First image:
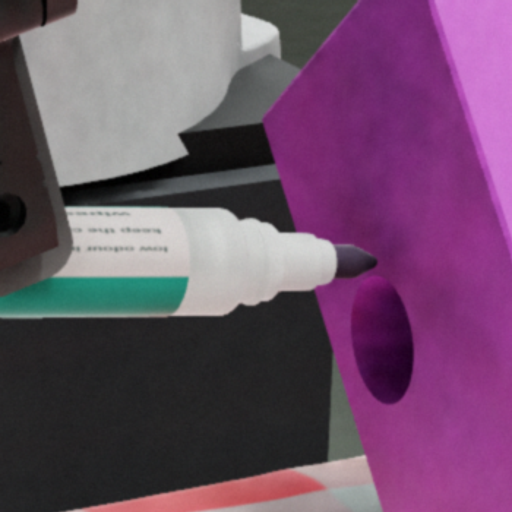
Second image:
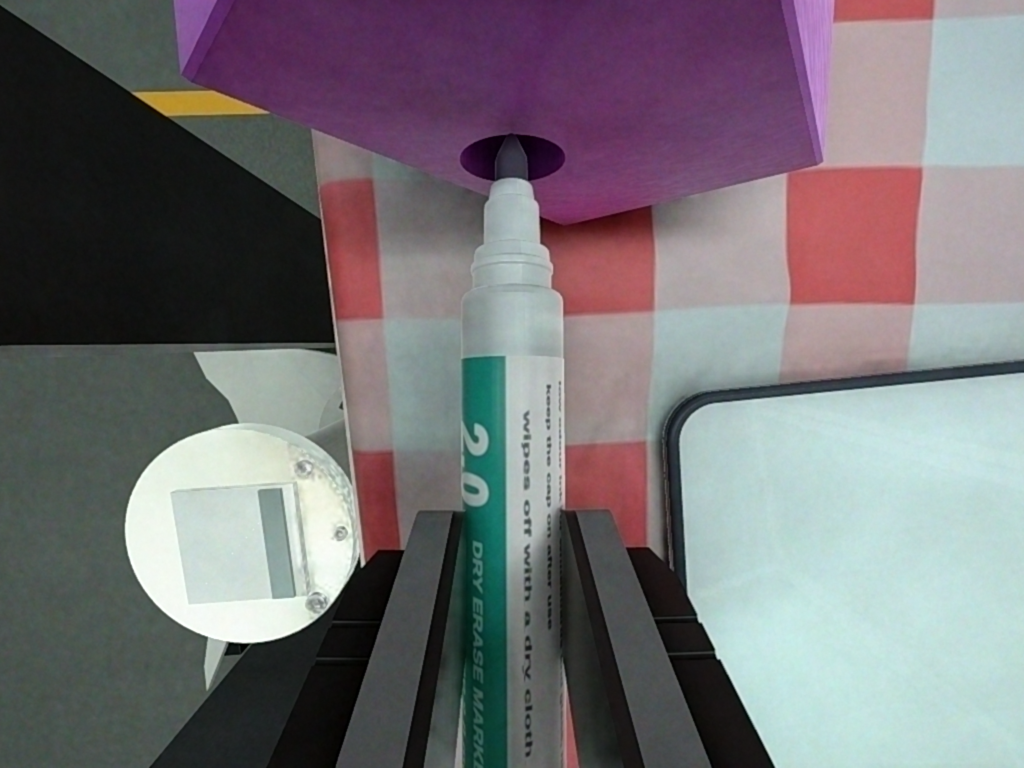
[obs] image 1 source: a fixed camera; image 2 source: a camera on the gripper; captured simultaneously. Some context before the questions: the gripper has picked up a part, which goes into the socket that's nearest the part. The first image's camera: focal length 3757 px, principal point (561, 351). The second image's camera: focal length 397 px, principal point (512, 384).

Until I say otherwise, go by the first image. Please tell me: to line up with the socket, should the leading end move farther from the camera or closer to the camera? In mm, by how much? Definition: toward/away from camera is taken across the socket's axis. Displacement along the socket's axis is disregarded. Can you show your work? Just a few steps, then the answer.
The first image: leading end at (375, 261), socket at (381, 340)
The second image: leading end at (511, 135), socket at (512, 161)
Let g be the gap along the axis, d the offset away from the first image's camera, and s the offset downward in the first image
s ≈ -12.2 mm
In the first image it looks -0.8 mm out along the axis: 0.89 g + 0.47 d + 0.01 s = -0.8
In the second image it looks -0.1 mm across the axis (right is positive): -0.94 d + 0.35 s = -0.1
Solving: g = 1.6 mm, d = -4.4 mm
=> 4.4 mm farther
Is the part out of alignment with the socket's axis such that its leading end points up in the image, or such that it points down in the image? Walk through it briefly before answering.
Leading end at (375, 261)
30 mm back along its center line: (201, 261)
If it were straight, that would be at (200, 284)
The difference has a component of 22.1 px up in the image
At about 6.65 px/mm, that's 22.1 / 6.65 = 3.3 mm
Its rear end leans asin(3.3 / 30) = 6° that way, so its leading end points down in the image
=> Down
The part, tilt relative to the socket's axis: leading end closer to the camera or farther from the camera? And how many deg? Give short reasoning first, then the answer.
If it were straight, the part would be seen about 62° from end-on
It's seen about 60° from end-on
Its rear end leans 62 - 60 = 2° closer to the camera, so its leading end points farther from the camera
=> 2 degrees farther
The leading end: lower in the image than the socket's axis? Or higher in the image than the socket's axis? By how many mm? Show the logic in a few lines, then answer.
Leading end at (375, 261), socket at (381, 340)
Gap along the axis ≈ 1.5 mm
Pushed straight in, it lands at (384, 260)
Its miss has a component of 78.4 px up in the image
Scale that way ≈ 6.44 px/mm
Offset = 78.4 / 6.44 = 12.2 mm
=> 12.2 mm higher
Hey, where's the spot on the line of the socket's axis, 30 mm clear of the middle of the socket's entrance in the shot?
(208, 364)
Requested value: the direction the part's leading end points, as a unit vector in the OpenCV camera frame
[0.84, -0.01, 0.53]
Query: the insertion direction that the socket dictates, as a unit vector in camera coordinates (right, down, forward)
[0.85, -0.13, 0.51]
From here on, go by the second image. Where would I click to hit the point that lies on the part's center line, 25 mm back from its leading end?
(512, 290)
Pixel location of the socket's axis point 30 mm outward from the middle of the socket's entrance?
(514, 318)
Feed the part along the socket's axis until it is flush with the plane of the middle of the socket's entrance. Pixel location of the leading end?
(511, 125)
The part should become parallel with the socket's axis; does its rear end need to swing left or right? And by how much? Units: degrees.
0 degrees
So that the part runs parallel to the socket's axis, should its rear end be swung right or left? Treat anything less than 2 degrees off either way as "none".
none
